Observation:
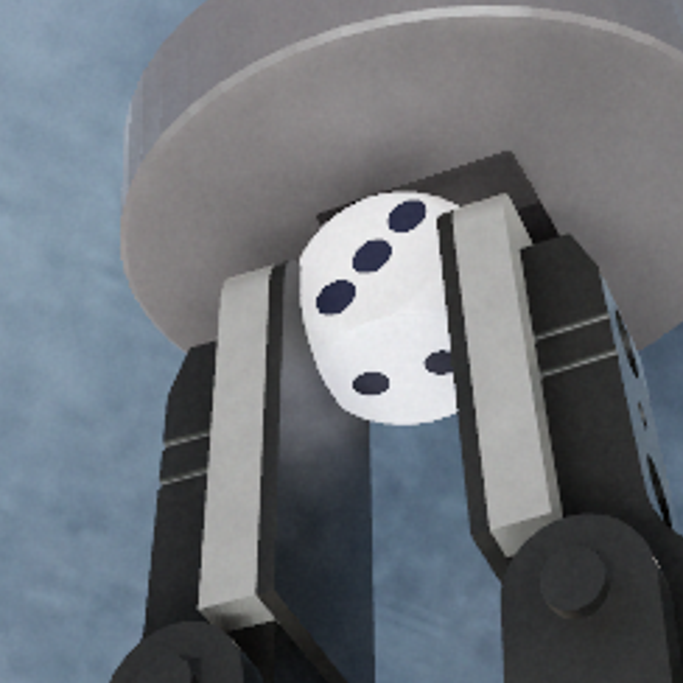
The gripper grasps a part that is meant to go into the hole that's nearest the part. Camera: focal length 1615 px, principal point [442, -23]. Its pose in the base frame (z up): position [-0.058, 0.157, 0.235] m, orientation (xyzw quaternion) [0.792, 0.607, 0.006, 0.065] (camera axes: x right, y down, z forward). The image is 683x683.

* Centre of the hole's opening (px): [448, 240]
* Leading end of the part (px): [401, 246]
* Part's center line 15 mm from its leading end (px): [406, 361]
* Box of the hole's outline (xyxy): [312, 149, 575, 321]
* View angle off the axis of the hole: 53°
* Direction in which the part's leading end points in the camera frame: [-0.05, -0.61, 0.79]
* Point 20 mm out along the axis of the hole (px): [471, 400]
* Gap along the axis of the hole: 0.005 m
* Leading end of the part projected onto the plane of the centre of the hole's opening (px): [396, 208]
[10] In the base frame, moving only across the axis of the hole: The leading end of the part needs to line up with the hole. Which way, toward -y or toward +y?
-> +y
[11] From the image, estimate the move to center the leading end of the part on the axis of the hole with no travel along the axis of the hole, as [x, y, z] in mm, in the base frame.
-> [5.9, 3.8, -4.8]
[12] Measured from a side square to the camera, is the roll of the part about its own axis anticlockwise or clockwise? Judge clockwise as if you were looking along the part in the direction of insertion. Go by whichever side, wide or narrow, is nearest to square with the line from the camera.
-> Anticlockwise
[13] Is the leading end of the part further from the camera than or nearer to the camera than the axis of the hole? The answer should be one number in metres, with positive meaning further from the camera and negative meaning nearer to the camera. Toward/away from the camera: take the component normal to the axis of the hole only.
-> -0.007
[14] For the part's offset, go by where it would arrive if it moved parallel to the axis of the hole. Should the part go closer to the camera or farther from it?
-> Farther
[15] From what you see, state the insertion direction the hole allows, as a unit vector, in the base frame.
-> [-0.63, 0.00, -0.78]
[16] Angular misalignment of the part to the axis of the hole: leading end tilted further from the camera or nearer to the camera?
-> Further
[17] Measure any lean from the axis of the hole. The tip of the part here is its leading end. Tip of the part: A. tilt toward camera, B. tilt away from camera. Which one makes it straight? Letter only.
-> A
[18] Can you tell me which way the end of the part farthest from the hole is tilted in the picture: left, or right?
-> Left
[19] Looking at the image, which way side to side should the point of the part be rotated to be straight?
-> Left
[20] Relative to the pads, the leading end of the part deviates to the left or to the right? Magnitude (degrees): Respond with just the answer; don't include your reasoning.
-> Right, 1°
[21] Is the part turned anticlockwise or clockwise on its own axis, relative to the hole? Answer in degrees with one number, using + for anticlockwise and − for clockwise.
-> 0
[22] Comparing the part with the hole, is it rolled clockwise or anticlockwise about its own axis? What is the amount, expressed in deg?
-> 0°
